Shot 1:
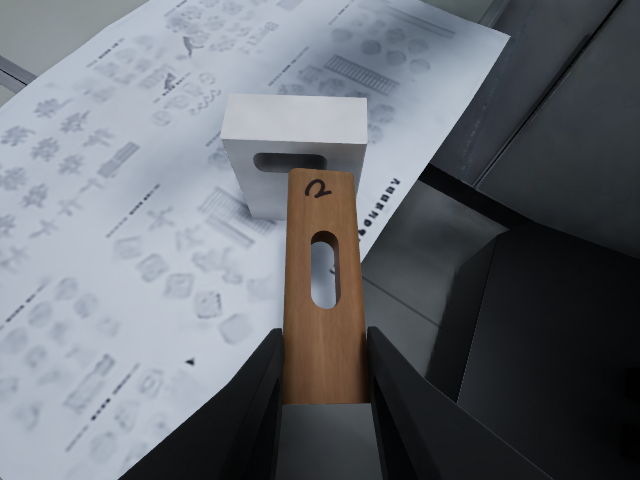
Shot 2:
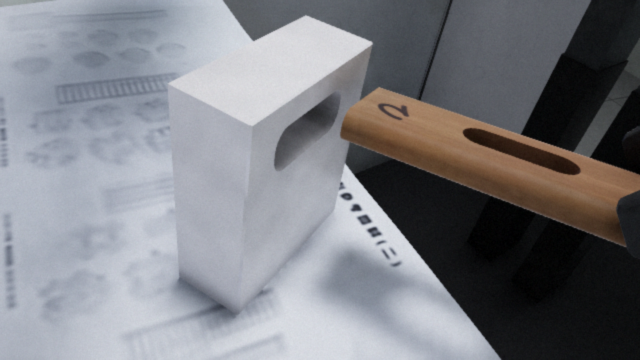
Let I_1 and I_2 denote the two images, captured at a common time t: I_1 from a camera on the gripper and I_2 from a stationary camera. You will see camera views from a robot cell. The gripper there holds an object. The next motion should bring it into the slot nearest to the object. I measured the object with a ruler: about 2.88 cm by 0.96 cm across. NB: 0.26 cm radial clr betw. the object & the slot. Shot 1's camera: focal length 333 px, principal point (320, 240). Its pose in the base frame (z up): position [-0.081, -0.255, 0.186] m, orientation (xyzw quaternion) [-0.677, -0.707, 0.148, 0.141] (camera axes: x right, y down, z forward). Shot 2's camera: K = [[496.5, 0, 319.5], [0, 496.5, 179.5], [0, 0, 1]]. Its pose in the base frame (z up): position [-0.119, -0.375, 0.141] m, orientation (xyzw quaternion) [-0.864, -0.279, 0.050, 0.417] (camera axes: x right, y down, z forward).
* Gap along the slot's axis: 8.6 mm
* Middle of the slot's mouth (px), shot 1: (290, 163)
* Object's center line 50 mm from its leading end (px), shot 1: (323, 286)
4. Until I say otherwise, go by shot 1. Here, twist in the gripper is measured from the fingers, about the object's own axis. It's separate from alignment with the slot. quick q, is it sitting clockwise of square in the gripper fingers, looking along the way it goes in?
yes
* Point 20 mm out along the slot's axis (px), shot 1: (287, 201)
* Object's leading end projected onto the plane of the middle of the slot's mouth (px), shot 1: (322, 160)
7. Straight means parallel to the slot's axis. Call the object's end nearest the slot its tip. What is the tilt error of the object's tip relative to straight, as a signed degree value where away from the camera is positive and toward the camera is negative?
+4°
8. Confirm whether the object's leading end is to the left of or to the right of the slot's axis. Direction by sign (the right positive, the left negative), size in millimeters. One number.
14.1
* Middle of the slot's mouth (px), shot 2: (309, 129)
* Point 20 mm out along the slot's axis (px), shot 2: (371, 159)
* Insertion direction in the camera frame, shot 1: [0.04, -0.92, 0.40]
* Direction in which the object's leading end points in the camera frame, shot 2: [-0.88, -0.37, 0.31]
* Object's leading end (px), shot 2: (361, 111)
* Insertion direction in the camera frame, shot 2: [-0.84, -0.44, 0.32]
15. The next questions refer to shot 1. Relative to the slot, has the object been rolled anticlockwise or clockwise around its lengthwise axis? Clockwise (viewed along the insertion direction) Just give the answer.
Clockwise
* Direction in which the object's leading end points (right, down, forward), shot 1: [-0.02, -0.89, 0.45]
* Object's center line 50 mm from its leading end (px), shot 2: (533, 173)
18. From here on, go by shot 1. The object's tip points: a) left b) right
a
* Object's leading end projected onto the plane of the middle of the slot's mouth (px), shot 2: (336, 100)
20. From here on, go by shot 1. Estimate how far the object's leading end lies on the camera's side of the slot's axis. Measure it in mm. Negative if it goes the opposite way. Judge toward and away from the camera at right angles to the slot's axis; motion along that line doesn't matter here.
4.3
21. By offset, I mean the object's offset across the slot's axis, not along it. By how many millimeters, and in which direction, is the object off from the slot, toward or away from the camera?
4.3 mm toward the camera
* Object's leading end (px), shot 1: (321, 176)
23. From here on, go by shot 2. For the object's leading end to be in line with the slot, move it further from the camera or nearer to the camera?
Nearer
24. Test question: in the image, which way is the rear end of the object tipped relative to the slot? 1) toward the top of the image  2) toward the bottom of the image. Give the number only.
1
